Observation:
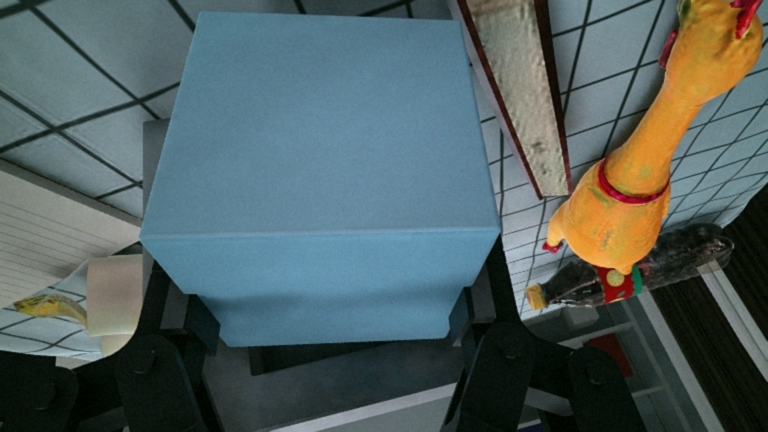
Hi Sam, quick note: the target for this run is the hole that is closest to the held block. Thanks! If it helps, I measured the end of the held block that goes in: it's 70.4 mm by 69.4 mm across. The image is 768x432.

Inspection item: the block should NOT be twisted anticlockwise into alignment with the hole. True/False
False

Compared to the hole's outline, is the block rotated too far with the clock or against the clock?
with

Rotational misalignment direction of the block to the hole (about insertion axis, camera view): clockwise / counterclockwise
clockwise

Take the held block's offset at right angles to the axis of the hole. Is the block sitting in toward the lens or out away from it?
out

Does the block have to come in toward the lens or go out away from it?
in

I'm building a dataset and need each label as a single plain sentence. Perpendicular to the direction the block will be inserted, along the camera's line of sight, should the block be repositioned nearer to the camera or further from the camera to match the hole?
It should be repositioned nearer to the camera.

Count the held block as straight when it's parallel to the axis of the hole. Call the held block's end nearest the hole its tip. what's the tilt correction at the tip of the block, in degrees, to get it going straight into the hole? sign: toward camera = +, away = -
-4°

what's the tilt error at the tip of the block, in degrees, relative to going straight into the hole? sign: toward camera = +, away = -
+4°
